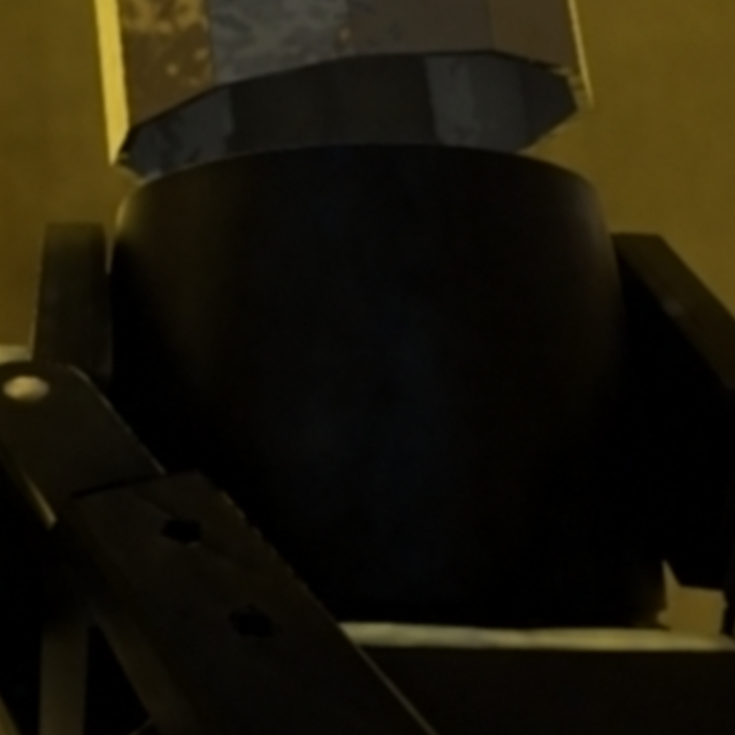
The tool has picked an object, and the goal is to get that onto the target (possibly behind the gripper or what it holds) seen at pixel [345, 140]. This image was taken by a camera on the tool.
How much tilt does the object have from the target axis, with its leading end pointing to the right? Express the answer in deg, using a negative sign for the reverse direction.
6

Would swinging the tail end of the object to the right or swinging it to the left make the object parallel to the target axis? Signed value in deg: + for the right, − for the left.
6

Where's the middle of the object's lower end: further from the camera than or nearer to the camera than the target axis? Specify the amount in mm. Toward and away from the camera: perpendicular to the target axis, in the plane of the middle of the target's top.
6 mm further

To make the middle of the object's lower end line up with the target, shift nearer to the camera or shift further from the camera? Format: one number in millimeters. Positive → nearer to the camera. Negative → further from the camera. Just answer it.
6

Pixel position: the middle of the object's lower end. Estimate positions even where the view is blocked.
(351, 207)

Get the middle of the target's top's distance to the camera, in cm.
16.1 cm

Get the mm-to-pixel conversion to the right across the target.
9.6

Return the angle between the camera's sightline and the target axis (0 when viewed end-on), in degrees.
73

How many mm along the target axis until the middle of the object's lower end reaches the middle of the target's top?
6 mm

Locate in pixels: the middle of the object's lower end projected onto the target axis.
(352, 192)

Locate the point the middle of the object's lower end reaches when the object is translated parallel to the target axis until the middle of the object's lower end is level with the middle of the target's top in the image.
(344, 157)
